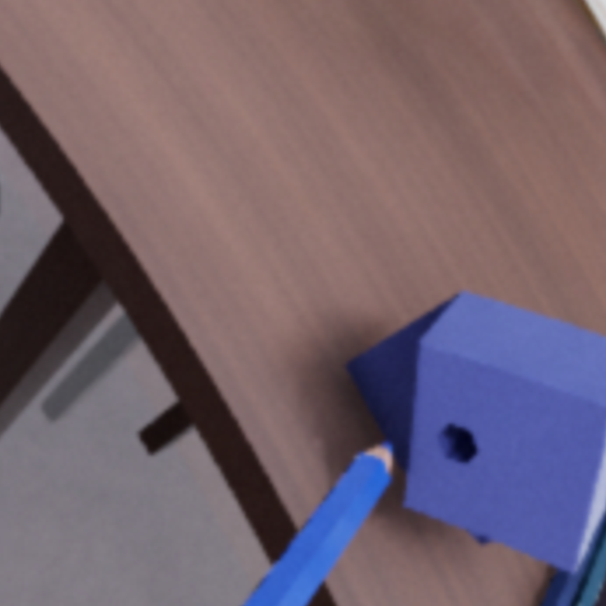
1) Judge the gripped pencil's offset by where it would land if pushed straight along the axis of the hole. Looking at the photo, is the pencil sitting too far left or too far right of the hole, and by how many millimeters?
Too far left, 9.5 mm
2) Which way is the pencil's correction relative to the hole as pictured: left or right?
Right
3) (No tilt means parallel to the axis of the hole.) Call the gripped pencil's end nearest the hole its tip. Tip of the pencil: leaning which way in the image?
Left
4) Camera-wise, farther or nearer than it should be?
Nearer
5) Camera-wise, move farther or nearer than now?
Farther
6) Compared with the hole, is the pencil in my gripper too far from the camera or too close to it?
It's too close to the camera.
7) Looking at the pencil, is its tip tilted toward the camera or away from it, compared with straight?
away
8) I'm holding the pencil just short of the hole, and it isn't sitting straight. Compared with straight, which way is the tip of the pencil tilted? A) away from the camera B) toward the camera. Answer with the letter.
A
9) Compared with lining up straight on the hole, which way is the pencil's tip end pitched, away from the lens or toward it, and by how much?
Away from the lens, 8.5°
